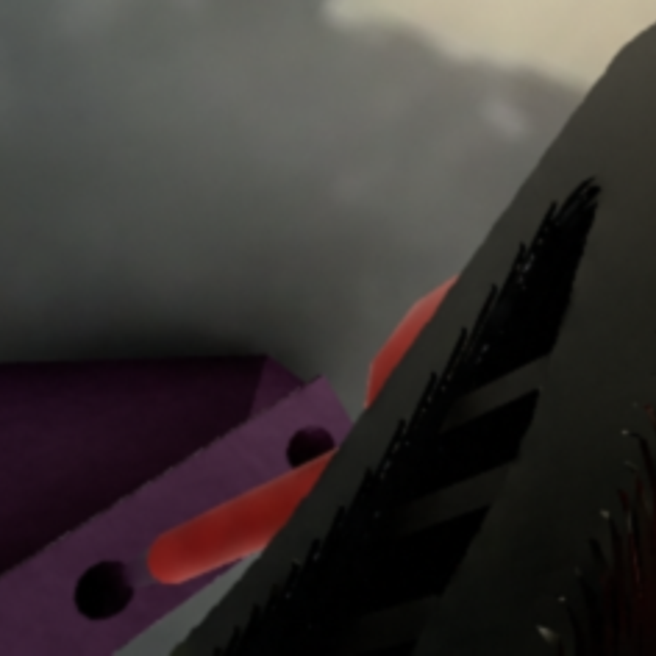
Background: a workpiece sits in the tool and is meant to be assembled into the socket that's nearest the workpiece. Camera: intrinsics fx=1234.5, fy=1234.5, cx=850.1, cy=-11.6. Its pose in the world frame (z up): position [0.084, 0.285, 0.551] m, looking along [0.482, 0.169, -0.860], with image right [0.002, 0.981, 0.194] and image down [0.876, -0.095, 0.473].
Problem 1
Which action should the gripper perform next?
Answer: Move the workpiece 1.6 mm to the right and 0.7 mm toward the top of the picture. Then guide it straight in.

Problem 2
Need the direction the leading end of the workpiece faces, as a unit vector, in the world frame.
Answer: [0.67, -0.59, -0.45]

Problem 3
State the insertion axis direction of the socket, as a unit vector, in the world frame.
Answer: [0.68, -0.57, -0.46]

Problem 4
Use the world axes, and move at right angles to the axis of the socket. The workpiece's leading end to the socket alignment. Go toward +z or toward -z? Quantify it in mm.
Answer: -z, 0.8 mm
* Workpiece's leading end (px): (137, 572)
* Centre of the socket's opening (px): (105, 589)
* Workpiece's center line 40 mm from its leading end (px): (259, 518)
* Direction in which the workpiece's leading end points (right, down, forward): [-0.67, 0.43, 0.61]
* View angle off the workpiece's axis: 16 degrees
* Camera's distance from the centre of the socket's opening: 20.9 cm

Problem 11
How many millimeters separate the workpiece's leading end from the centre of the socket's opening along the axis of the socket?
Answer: Can't tell exactly from nearly end-on: about 6 to 28 mm. A look from the side would settle it.
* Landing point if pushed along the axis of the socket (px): (90, 594)
